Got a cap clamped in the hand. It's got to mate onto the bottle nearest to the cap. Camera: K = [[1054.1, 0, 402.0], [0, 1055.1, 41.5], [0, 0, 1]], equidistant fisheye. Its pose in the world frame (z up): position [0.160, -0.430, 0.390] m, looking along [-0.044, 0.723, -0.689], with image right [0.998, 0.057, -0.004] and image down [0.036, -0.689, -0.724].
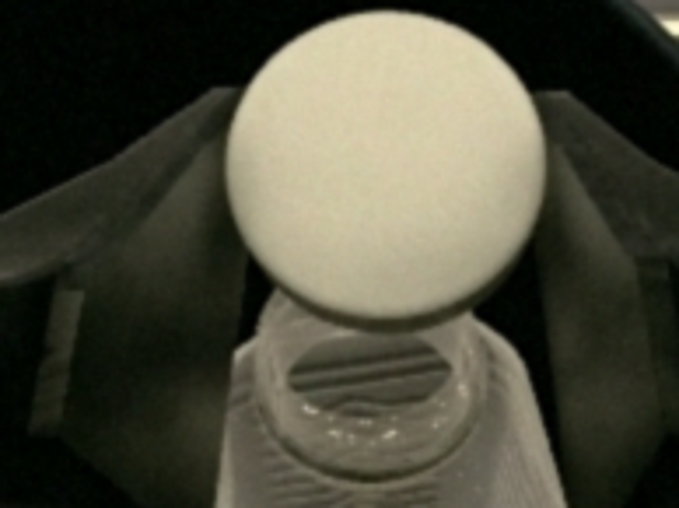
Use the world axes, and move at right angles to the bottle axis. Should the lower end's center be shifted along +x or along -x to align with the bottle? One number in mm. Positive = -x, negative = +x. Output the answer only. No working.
+4
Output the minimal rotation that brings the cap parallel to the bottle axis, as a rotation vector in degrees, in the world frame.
[-24, -1, 0]
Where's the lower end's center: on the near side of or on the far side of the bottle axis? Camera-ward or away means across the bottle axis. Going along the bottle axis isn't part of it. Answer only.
near side
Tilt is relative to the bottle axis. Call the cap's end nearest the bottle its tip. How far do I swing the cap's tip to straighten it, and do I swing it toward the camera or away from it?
23.5°, toward the camera
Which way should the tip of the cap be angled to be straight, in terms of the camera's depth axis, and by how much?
Toward the camera, 23.5°
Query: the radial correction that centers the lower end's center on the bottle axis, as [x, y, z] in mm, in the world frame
[-4.1, 1.5, 0.0]
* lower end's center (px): [387, 184]
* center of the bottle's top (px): [366, 329]
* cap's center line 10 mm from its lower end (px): [385, 163]
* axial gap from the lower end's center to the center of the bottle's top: 40 mm
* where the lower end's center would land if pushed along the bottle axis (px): [391, 338]
